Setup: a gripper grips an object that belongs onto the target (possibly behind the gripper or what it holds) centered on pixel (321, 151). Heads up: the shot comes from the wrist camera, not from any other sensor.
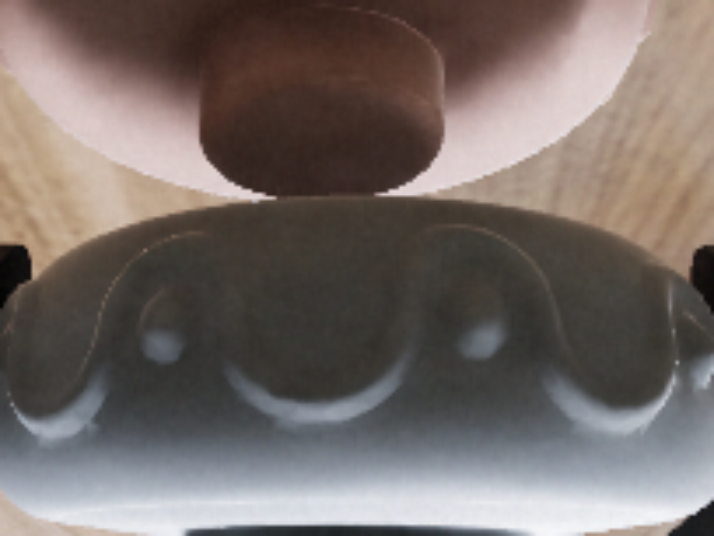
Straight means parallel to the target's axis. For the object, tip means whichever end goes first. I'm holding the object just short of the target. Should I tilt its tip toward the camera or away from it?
Away from the camera.

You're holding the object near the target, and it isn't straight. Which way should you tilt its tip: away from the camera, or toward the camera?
away

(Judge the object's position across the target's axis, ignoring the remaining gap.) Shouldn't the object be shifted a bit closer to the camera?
No

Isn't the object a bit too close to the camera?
Yes

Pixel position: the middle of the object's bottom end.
(355, 287)

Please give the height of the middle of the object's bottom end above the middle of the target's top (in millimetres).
14.4

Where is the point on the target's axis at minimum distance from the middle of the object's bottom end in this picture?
(321, 296)

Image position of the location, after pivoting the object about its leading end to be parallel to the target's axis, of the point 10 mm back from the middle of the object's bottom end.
(359, 411)
